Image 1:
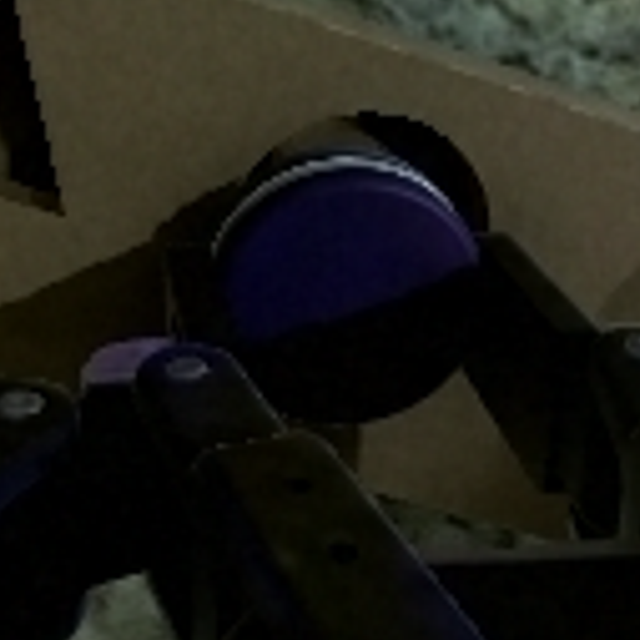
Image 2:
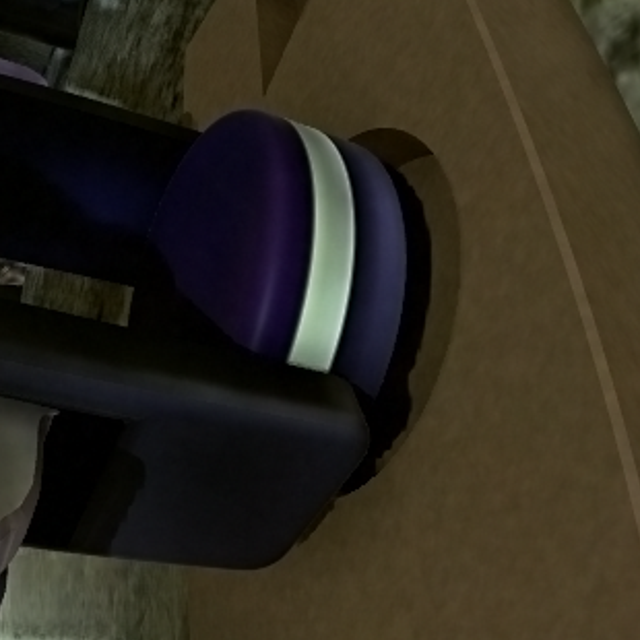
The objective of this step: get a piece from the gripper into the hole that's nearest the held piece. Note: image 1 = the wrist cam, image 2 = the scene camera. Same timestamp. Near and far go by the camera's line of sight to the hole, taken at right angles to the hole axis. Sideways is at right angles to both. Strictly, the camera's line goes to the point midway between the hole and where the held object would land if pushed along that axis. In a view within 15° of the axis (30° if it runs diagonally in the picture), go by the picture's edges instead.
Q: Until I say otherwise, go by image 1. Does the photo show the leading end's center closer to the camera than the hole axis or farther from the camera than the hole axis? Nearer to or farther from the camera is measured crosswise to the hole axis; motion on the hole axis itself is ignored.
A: Farther
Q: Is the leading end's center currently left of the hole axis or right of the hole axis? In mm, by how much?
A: Left, 5.7 mm
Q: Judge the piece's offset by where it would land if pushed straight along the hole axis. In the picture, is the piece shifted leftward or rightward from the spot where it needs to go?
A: It's shifted leftward.
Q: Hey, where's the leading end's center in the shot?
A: [329, 268]
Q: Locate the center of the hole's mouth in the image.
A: [357, 240]
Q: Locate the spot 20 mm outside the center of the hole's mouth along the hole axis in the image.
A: [390, 296]
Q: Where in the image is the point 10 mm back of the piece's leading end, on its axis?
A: [343, 296]
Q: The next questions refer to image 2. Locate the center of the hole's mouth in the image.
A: [331, 309]
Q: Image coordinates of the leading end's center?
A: [298, 313]
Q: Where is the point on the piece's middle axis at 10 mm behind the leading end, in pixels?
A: [218, 294]
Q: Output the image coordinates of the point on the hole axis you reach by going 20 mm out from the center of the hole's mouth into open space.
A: [154, 265]
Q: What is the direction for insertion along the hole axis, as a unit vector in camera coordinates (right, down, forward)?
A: [0.85, 0.18, 0.50]
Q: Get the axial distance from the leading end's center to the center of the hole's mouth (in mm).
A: 0.6 mm
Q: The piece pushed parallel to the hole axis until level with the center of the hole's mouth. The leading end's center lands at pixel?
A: [303, 314]
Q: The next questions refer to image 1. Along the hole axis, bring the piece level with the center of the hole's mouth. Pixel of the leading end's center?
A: [329, 267]
